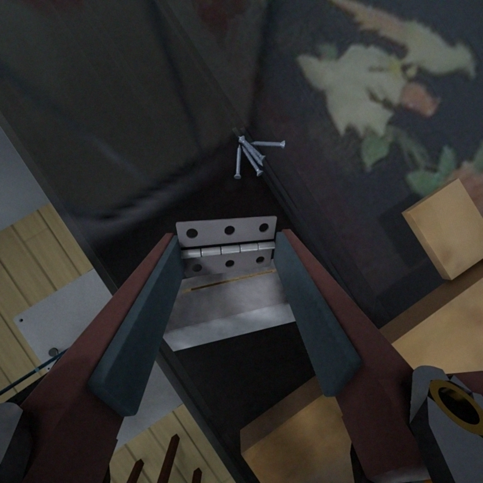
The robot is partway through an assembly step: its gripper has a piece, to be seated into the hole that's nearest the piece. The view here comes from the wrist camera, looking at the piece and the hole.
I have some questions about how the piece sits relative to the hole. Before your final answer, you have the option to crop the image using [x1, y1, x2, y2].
[150, 180, 310, 340]
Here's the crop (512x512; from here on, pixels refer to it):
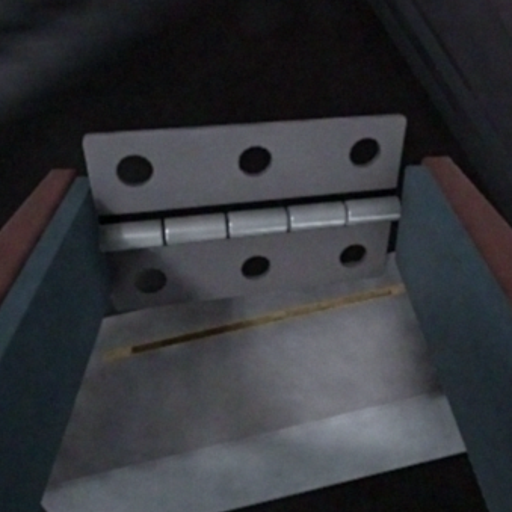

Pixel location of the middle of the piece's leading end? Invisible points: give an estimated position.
(255, 292)

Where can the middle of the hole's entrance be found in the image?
(262, 320)

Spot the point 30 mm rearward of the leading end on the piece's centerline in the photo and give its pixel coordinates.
(254, 142)

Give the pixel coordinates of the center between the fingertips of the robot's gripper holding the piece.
(256, 214)

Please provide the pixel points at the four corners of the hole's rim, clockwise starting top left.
(131, 346), (388, 287), (392, 294), (130, 354)

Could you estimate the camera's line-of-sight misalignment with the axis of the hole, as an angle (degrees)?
46°

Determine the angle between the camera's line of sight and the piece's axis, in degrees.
49°

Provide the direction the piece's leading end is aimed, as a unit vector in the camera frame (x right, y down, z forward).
[-0.03, 0.86, 0.52]

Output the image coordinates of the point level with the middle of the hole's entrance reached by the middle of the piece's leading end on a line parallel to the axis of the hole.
(262, 317)

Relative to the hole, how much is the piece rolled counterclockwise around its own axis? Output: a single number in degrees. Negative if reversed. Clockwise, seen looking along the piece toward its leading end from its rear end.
4

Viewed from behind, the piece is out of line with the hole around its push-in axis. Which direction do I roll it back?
Clockwise

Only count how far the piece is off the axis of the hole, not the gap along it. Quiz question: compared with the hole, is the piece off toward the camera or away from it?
Away from it

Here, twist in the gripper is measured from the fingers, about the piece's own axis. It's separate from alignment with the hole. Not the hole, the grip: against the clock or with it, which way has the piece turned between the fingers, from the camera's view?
against

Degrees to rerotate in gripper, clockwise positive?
+9°

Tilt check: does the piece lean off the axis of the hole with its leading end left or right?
Left

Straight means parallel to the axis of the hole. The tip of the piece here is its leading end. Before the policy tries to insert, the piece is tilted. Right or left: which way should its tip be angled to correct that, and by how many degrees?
Right, 11 degrees
